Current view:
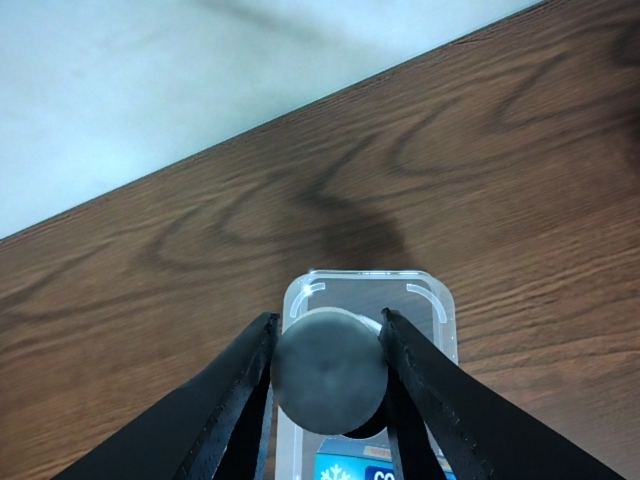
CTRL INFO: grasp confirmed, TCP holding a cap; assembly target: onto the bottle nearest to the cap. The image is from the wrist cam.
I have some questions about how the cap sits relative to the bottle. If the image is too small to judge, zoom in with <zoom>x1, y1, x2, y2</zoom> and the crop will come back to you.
<zoom>200, 170, 510, 480</zoom>
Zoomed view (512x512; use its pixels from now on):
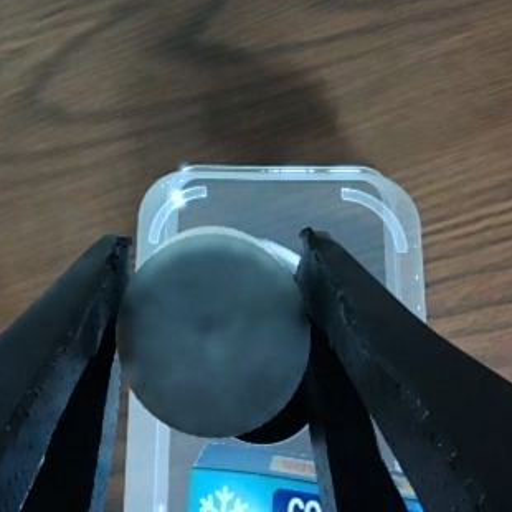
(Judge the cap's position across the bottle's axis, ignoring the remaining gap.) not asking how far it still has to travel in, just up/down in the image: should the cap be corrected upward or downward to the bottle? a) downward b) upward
a
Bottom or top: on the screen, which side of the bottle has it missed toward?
top
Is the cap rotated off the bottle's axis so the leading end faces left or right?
left
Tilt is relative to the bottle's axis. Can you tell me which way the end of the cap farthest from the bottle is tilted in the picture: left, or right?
Right
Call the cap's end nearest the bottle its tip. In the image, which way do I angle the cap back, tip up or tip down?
Tip down
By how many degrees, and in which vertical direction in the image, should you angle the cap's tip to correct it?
2° down
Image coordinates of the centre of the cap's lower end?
(212, 312)
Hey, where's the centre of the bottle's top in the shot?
(256, 374)
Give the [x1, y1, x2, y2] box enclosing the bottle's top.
[190, 303, 325, 447]
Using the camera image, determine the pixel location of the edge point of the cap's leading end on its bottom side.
(213, 403)
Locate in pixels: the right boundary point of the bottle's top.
(325, 377)
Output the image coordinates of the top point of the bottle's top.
(255, 303)
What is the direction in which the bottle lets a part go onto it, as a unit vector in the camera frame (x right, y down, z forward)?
[0.17, 0.19, 0.97]
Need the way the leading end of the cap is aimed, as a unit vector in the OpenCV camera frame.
[0.03, 0.15, 0.99]
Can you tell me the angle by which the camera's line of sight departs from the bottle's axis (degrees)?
16 degrees
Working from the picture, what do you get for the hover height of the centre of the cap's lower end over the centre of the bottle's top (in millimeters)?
7 mm
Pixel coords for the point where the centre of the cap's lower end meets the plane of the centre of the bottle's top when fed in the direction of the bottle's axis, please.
(218, 305)
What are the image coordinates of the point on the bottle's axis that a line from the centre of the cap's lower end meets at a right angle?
(253, 386)
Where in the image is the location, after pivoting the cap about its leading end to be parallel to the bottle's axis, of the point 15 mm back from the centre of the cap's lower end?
(198, 330)
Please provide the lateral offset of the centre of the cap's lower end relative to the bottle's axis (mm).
14 mm
